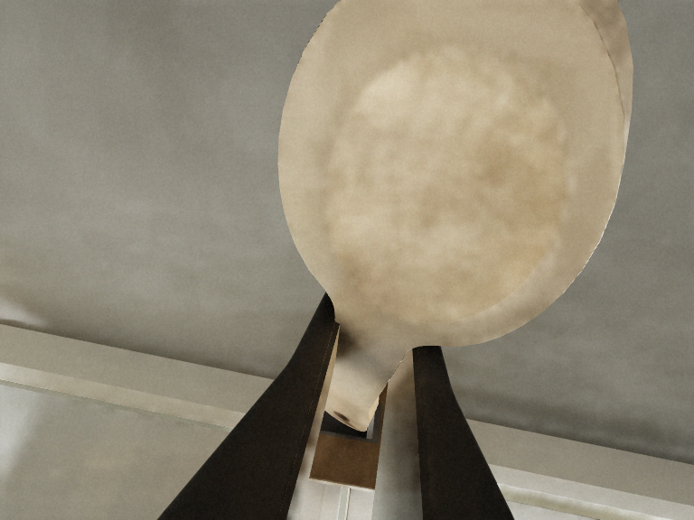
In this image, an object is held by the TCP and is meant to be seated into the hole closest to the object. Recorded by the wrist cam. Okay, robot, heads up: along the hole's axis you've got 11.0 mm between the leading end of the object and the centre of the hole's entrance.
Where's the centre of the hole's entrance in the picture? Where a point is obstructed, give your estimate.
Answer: [344, 416]
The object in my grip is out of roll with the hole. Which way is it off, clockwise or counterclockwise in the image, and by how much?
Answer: Clockwise, by 21°.
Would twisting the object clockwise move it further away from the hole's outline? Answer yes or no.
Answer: Yes
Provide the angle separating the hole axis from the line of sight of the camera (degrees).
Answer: 10°
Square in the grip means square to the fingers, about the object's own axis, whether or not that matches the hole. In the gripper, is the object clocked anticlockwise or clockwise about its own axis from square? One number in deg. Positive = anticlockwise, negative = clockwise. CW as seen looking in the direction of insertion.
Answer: -20
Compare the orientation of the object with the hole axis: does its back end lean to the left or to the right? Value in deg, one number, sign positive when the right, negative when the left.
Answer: 1
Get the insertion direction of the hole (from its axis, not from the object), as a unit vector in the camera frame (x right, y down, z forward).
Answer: [-0.05, 0.56, 0.83]
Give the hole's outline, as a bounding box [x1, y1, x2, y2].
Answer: [311, 395, 375, 439]
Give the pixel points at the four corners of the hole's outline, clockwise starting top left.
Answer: [317, 395], [375, 405], [372, 439], [311, 428]
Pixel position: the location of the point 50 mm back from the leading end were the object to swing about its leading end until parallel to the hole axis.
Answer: [353, 378]
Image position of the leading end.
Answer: [345, 412]
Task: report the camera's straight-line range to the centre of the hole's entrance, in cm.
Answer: 17.0 cm
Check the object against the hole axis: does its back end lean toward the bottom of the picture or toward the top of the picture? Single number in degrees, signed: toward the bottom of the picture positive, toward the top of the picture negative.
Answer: 0
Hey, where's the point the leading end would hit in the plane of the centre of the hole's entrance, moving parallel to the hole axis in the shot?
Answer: [343, 417]
